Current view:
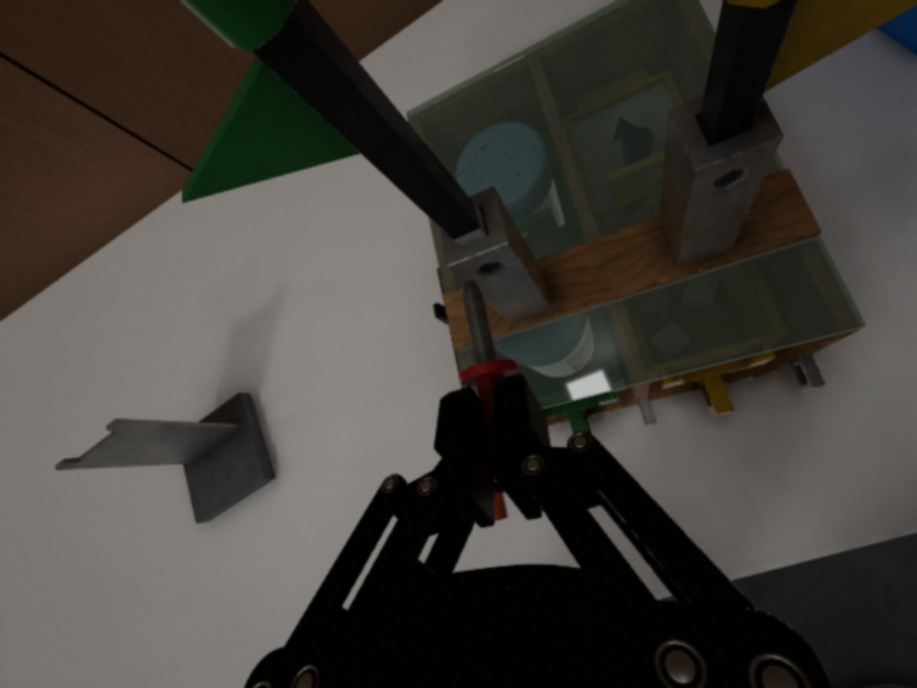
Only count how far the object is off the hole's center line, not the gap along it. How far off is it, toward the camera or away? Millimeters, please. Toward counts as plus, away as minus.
+9 mm

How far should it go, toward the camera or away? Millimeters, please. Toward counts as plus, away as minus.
-9 mm

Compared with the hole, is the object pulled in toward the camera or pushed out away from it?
Pulled in

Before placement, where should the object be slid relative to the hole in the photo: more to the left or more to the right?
It should be slid more to the right.

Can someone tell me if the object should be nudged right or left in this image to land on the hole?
It should be nudged right.
